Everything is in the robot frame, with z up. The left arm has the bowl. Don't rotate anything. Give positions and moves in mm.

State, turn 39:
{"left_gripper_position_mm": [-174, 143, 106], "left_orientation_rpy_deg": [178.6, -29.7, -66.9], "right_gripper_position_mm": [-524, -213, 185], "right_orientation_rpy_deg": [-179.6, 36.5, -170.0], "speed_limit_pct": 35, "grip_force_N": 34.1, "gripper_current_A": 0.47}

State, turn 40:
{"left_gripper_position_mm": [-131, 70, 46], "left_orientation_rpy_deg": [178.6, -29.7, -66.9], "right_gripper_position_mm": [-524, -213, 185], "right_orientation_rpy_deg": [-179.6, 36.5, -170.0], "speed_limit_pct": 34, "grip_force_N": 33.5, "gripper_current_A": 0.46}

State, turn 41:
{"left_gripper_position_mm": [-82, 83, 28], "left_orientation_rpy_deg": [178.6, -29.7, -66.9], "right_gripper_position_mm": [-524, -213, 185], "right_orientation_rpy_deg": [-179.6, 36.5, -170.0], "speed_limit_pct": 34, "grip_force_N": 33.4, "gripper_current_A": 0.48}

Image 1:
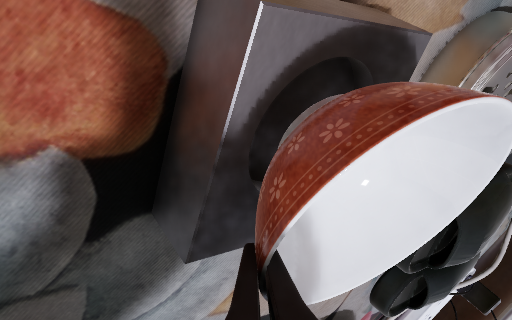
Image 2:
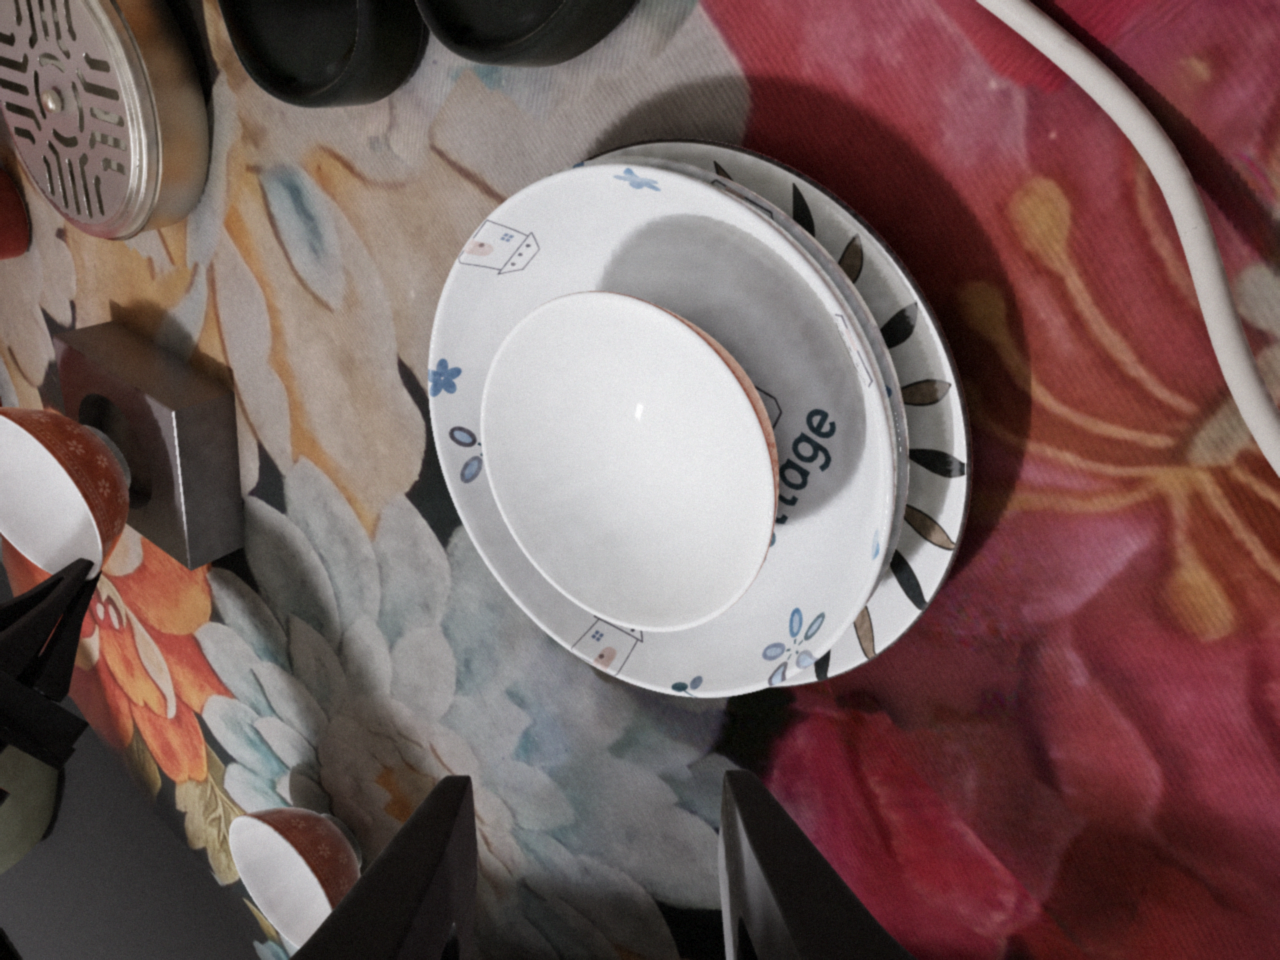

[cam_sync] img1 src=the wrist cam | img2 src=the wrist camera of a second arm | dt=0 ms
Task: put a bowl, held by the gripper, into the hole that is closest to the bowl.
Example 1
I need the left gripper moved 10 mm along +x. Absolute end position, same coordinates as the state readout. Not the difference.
[-72, 83, 28]
